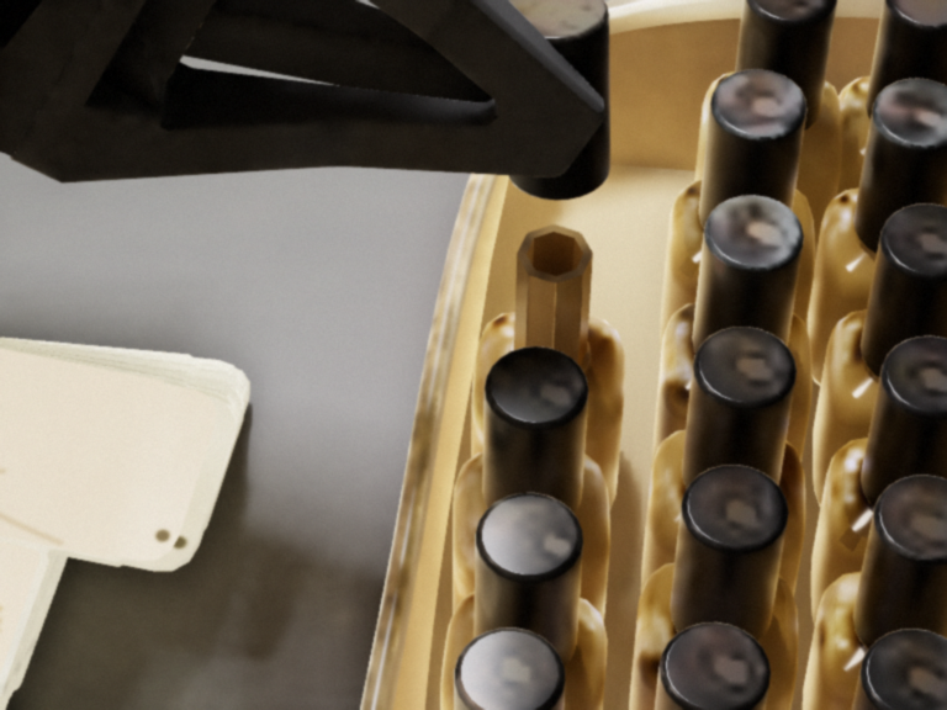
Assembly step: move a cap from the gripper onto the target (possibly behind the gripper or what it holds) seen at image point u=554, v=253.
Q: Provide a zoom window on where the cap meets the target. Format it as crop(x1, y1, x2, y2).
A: crop(380, 0, 770, 390)
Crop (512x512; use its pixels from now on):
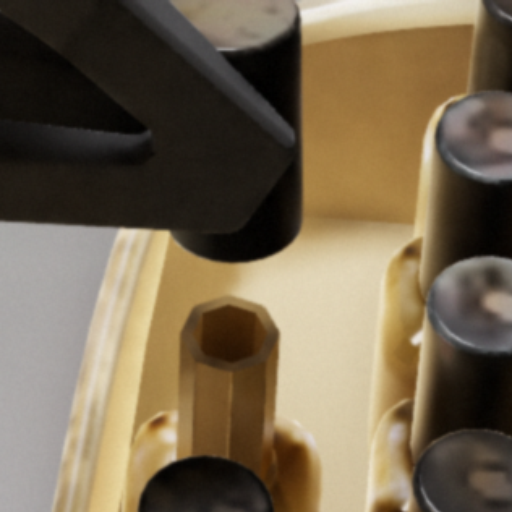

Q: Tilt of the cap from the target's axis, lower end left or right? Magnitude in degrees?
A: Right, 3°

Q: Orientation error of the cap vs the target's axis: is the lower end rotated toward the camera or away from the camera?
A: Toward

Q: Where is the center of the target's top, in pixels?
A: (230, 333)

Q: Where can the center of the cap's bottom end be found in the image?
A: (235, 225)

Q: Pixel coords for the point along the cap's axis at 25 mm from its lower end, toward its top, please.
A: (230, 45)

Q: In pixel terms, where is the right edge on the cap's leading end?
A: (303, 225)

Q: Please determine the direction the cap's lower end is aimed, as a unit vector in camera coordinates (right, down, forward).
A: [0.04, 0.76, 0.65]

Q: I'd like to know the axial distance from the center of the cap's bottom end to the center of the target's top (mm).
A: 20 mm

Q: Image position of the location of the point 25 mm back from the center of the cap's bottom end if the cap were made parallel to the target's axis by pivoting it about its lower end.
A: (241, 78)

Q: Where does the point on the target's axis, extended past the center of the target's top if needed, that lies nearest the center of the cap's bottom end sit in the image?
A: (235, 224)

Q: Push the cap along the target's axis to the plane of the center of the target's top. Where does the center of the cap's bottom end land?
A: (230, 334)

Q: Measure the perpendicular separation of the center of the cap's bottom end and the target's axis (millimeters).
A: 0 mm
